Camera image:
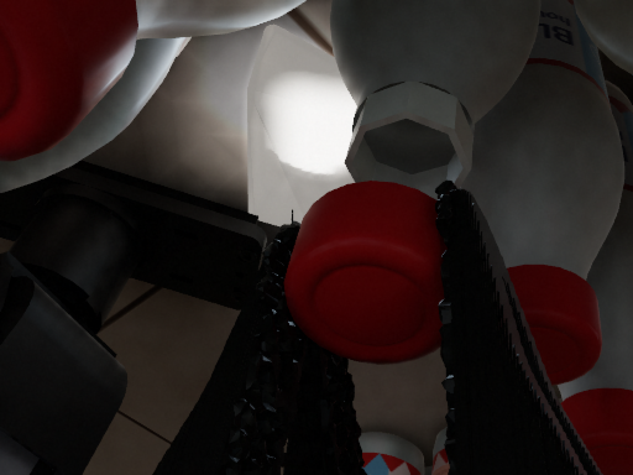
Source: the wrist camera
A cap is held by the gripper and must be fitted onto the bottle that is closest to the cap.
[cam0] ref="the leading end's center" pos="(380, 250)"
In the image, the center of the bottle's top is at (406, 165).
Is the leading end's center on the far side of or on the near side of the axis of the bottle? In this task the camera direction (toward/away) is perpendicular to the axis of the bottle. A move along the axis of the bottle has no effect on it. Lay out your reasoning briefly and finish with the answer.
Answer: Leading end at (380, 250), bottle at (406, 165)
Gap along the axis ≈ 19.7 mm
Pushed straight on, it lands at (394, 180)
Its miss has a component of 16.9 px to the far side
Scale that way ≈ 4.1 px/mm
Offset = 16.9 / 4.1 = 4.1 mm
Answer: Far side

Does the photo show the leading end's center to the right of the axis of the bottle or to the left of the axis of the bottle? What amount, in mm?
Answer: Left, 1.8 mm

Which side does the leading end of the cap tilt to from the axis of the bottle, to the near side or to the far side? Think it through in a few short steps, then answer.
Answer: If it were straight, the cap would be seen about 45° from end-on
It's seen about 41° from end-on
Its tail end leans 45 - 41 = 4° to the near side, so its leading end points to the far side
Answer: Far side
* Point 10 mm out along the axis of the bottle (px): (400, 199)
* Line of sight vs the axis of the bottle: 37°
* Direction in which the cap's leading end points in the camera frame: [0.20, -0.63, 0.75]
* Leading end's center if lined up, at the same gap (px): (394, 235)
